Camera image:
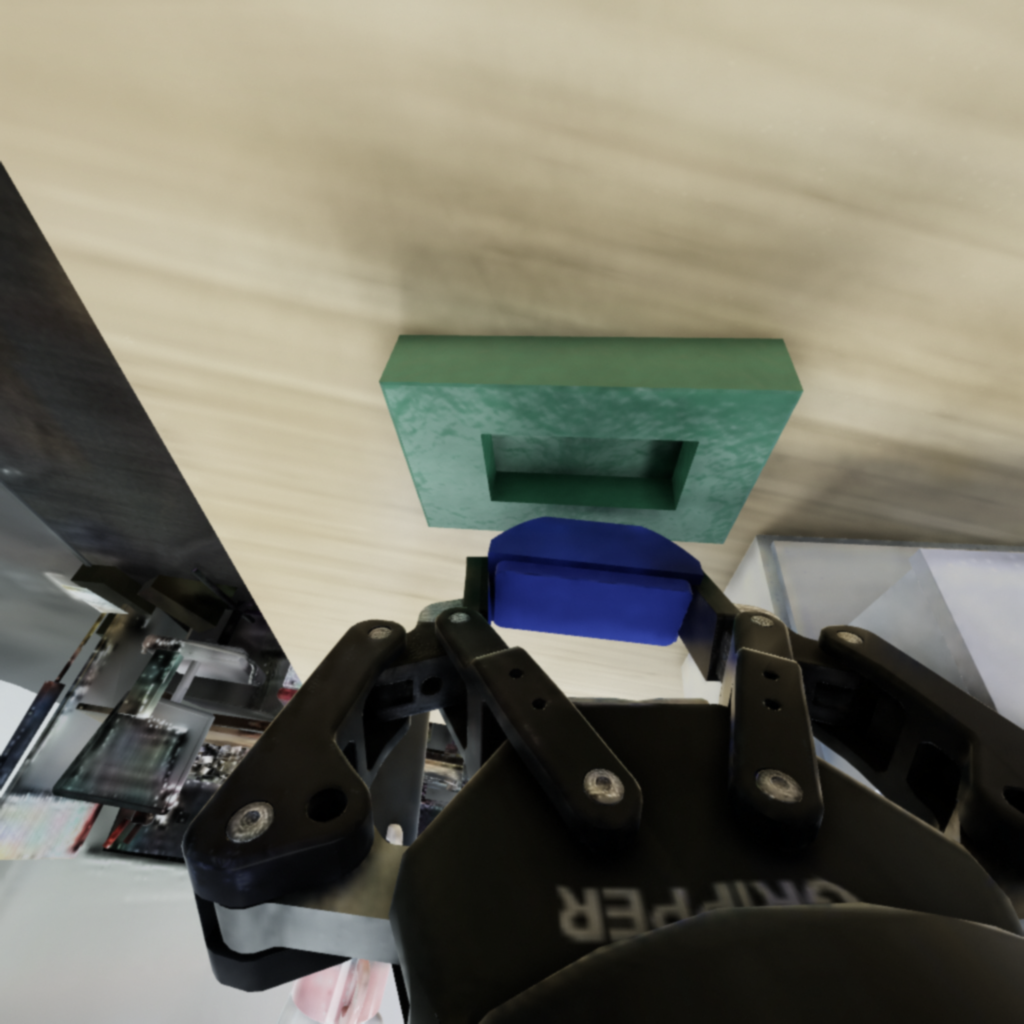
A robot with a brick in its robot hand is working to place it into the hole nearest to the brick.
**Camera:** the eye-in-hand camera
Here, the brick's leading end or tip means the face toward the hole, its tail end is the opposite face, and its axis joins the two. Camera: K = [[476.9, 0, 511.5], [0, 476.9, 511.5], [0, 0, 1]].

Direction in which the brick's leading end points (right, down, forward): [0.10, -0.62, 0.78]
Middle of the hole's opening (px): x=583, y=474
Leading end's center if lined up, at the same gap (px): x=582, y=510
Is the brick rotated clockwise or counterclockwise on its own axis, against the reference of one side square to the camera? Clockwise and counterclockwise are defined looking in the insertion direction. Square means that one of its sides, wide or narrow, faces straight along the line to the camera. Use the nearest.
Clockwise
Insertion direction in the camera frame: [0.11, -0.79, 0.60]
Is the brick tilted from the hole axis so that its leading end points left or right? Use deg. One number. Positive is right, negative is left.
-1.8
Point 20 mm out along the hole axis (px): x=582, y=524
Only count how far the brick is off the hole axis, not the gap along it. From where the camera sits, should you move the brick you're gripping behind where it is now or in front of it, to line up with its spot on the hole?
In front
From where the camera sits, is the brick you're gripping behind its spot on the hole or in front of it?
Behind
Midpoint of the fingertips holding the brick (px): x=579, y=577
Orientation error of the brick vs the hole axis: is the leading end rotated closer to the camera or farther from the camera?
Farther
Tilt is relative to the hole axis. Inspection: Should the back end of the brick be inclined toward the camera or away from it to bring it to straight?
The back end should be inclined 14.4° away from the camera.
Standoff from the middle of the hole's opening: 14.9 mm
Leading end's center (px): x=586, y=556
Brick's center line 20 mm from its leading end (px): x=587, y=600
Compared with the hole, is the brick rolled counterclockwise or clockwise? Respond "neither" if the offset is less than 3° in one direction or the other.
Clockwise
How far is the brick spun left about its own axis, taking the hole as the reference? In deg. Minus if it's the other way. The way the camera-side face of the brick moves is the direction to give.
-4.6
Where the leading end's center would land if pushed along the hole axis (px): x=586, y=522
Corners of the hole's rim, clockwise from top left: x=480, y=433, x=699, y=441, x=675, y=510, x=490, y=501
